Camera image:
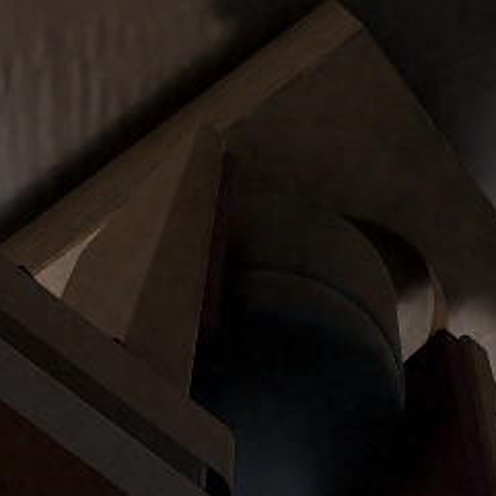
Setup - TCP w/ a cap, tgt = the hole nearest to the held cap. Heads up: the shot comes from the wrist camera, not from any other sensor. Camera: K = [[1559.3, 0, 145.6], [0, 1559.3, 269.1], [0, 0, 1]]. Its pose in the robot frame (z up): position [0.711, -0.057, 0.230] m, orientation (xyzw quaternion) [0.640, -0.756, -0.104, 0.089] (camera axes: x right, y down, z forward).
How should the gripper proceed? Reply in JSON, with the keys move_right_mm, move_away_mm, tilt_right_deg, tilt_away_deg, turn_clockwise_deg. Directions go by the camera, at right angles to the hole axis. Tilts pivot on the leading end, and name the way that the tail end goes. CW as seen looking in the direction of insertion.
{"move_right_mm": 6.8, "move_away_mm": 10.9, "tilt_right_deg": 8, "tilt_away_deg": -7, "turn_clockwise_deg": 0}
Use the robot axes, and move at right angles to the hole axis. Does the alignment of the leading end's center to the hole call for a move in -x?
yes
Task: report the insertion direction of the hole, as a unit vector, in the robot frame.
[0.00, 0.00, -1.00]
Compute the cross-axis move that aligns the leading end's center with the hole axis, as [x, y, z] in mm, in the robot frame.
[-9.8, -8.2, 0.0]
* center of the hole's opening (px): [325, 332]
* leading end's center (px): [263, 316]
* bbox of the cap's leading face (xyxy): [132, 194, 395, 429]
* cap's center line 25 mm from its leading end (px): [256, 424]
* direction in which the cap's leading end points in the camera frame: [0.09, -0.42, 0.90]
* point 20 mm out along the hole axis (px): [344, 384]
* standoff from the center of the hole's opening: 19.3 mm
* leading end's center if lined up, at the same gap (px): [343, 382]
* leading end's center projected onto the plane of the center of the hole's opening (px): [252, 271]
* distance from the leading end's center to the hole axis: 12.8 mm
